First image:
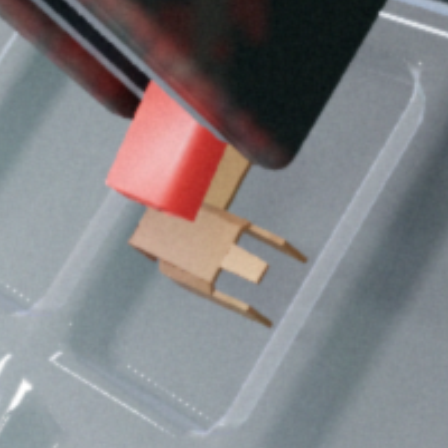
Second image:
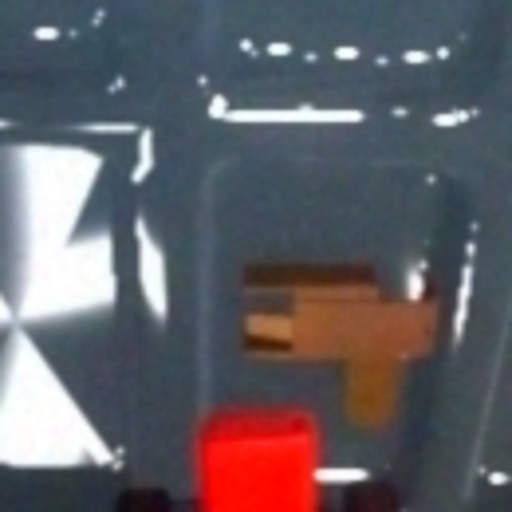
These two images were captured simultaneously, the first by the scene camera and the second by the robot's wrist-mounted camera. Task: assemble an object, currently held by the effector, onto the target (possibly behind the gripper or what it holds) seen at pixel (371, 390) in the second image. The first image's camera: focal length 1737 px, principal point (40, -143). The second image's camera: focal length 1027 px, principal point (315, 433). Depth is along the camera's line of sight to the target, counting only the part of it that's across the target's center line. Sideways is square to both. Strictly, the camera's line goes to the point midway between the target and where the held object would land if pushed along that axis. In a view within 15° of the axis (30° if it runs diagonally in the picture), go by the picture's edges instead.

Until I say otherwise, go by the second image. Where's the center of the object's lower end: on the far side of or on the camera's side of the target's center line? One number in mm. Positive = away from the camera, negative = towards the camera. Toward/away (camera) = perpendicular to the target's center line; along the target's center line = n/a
-4.1
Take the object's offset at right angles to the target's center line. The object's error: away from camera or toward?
Toward the camera.
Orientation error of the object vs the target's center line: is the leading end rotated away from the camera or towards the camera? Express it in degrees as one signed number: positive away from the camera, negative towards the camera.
7
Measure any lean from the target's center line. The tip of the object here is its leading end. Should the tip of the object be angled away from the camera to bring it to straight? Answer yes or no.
no
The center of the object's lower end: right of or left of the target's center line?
Left
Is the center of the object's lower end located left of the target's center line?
Yes
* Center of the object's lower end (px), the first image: (195, 149)
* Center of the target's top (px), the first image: (226, 164)
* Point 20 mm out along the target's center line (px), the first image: (86, 50)
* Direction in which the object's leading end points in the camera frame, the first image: [0.69, 0.45, 0.56]
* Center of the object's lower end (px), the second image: (257, 473)
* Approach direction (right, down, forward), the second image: [-0.07, -0.63, 0.77]
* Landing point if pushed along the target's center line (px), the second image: (253, 364)
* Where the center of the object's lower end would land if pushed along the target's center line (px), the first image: (292, 226)
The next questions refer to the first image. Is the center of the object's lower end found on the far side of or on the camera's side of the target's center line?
Camera's side
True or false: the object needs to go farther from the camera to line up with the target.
True
